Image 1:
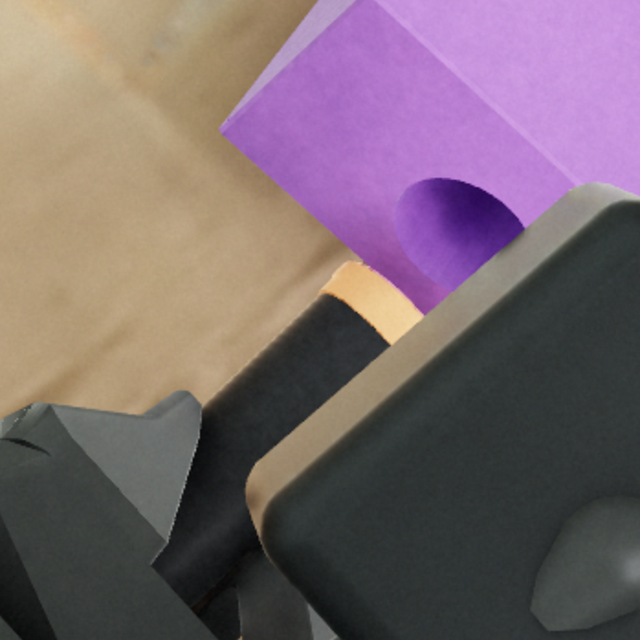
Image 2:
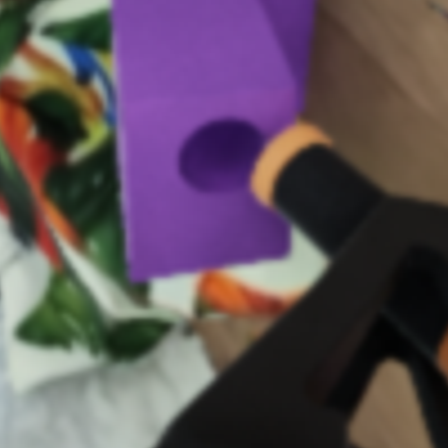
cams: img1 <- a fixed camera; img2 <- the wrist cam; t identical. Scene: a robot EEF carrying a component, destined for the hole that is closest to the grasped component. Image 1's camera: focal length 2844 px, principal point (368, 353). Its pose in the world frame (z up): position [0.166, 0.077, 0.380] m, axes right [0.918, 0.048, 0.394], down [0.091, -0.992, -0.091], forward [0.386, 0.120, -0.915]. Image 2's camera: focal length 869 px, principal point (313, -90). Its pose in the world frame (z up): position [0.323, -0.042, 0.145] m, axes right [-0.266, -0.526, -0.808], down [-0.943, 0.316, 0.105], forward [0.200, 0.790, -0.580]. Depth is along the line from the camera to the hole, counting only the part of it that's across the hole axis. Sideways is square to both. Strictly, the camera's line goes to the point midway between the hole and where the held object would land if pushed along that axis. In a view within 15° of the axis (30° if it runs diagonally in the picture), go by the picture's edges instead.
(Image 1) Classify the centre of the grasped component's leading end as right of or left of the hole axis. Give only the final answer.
left

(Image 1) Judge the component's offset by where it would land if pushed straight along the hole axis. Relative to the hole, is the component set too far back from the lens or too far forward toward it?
Too far back from the lens, 12.4 mm.

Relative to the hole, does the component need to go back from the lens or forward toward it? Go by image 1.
Forward toward the lens, 12.4 mm.

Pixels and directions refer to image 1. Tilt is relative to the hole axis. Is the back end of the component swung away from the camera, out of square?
Yes

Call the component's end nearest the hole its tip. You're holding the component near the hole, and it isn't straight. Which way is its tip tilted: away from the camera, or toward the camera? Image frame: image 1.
toward

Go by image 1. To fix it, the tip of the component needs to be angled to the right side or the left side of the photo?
It needs to be angled to the left side.

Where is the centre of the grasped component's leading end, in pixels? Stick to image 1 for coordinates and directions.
(398, 313)

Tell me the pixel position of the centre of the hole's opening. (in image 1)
(463, 239)

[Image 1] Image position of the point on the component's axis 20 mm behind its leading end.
(288, 418)

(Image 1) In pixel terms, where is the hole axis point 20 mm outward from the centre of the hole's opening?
(396, 340)

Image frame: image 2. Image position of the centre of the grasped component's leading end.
(285, 161)

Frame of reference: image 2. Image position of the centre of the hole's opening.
(223, 156)

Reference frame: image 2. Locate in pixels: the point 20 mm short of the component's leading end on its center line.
(349, 217)

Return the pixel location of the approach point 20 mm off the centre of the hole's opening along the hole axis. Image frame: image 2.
(239, 218)

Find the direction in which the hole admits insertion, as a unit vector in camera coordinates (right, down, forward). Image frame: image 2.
[-0.26, -0.35, 0.90]

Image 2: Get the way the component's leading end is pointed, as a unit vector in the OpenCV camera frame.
[-0.67, -0.39, 0.63]

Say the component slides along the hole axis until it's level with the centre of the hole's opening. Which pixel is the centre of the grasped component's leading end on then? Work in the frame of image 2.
(279, 145)

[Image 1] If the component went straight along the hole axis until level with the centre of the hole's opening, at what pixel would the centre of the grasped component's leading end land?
(416, 286)
